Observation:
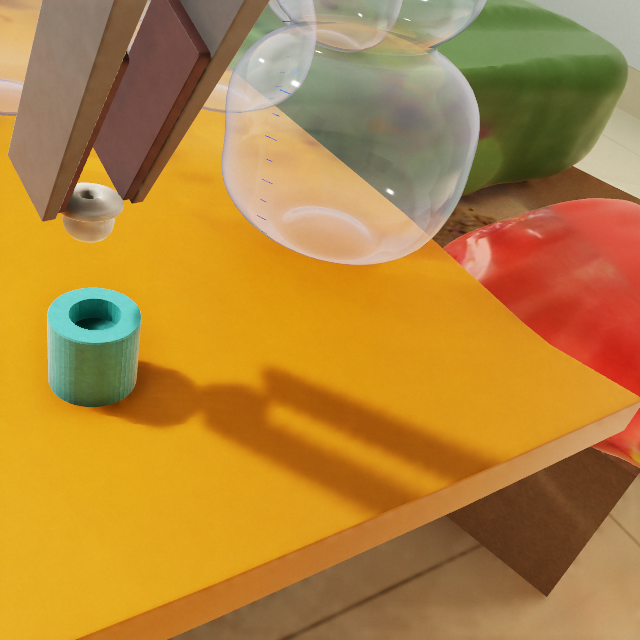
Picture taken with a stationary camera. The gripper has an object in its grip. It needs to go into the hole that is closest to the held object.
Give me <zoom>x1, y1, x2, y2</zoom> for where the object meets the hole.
<zoom>10, 180, 210, 380</zoom>
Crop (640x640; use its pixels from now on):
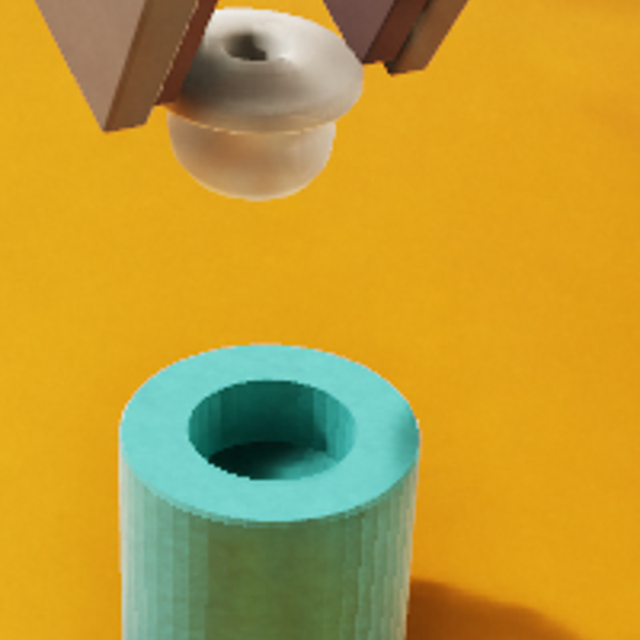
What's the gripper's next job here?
Move the object 2 mm to the right and 8 mm toward the viewer. Then guide it straight in.
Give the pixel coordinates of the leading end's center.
[251, 168]
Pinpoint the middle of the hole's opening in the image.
[273, 428]
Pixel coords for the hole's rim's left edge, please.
[186, 426]
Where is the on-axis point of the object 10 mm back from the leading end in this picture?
[253, 61]
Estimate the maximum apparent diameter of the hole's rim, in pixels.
170
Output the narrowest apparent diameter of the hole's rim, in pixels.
100
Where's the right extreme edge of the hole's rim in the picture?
[357, 431]
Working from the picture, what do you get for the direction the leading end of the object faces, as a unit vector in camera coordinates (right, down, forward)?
[-0.21, 0.79, 0.58]
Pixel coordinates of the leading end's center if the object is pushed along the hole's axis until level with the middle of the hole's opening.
[246, 374]
